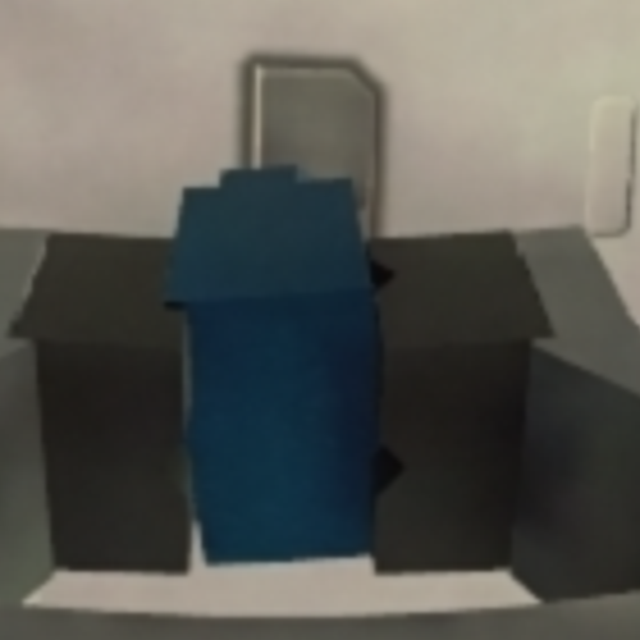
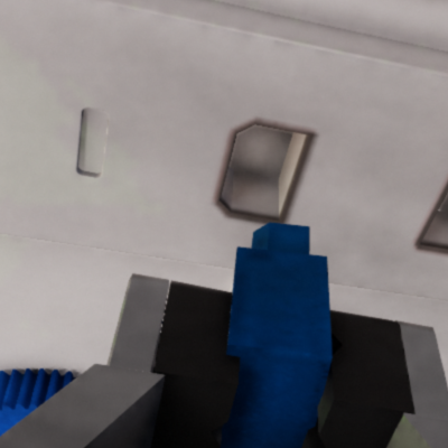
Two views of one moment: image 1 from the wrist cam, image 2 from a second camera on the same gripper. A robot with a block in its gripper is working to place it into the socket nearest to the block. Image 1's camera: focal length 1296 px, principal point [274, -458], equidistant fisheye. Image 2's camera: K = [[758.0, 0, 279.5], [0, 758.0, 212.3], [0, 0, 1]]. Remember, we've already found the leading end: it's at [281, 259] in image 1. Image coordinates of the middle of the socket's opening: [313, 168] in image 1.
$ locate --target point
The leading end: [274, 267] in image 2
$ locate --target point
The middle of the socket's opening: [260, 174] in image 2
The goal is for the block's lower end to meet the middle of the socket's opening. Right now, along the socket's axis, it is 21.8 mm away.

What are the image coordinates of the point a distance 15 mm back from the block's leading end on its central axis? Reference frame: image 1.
[283, 354]
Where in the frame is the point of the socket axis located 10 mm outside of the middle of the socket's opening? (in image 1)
[309, 201]
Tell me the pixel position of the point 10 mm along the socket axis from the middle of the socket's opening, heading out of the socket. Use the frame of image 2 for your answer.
[261, 215]
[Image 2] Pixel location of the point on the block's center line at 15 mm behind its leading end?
[272, 341]
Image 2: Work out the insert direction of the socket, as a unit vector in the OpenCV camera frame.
[-0.02, -0.69, 0.73]
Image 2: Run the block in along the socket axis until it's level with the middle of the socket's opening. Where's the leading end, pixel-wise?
[272, 172]
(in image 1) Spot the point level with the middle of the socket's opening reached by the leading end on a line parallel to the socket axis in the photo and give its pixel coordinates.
[293, 178]
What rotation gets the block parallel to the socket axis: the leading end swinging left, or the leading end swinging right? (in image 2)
Left
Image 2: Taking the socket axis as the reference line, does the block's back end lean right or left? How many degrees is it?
2 degrees left
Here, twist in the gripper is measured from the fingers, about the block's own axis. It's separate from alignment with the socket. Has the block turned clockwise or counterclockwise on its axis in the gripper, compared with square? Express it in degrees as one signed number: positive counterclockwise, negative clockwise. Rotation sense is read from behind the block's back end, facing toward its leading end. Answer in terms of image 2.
5
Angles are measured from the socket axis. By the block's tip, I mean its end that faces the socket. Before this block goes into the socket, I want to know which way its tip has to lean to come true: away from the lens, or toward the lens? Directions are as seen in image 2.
Toward the lens
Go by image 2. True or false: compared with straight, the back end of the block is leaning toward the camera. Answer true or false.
true
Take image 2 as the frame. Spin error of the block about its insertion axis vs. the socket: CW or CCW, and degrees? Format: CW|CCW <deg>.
CCW 6
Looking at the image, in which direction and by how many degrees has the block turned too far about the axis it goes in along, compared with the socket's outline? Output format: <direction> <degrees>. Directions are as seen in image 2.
counterclockwise 6
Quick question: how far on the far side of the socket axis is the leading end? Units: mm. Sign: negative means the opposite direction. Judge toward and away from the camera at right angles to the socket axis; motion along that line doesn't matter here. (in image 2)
-0.6
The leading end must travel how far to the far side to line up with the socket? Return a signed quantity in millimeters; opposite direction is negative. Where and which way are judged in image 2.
0.6
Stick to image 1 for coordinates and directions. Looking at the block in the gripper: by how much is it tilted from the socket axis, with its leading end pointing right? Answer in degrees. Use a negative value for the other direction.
-4
